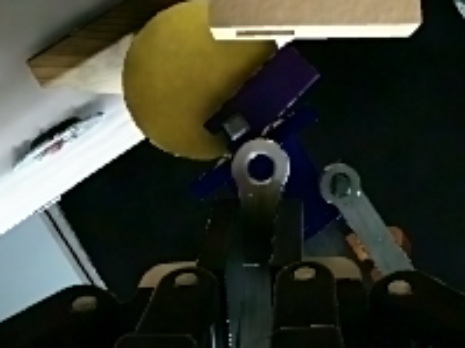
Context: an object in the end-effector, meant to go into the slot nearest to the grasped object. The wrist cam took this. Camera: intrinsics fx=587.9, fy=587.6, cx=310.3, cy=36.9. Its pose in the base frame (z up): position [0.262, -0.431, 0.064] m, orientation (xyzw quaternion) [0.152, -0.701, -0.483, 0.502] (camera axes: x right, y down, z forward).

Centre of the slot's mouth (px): [264, 33]
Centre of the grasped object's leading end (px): [260, 139]
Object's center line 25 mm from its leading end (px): [261, 230]
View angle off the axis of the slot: 76°
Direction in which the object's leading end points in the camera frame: [-0.03, -0.98, 0.20]
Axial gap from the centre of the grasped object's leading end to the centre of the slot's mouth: 30.3 mm
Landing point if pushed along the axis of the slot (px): [259, 36]
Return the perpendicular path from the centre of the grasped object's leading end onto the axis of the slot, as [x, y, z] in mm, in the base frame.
[1.9, -3.5, 0.4]
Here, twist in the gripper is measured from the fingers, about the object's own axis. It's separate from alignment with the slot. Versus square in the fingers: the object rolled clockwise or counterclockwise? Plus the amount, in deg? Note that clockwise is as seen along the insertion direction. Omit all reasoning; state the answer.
2° counterclockwise
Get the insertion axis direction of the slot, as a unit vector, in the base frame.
[-0.45, -0.33, -0.83]
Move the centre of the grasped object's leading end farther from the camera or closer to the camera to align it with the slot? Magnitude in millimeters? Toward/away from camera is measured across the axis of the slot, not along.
Can't tell exactly from this view: probably between 10.0 mm closer and 3.0 mm farther. I'd look again from closer, or from another side.
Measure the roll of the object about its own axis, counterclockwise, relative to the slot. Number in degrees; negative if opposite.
4
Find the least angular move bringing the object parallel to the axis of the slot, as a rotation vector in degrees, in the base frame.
[1, 1, -1]
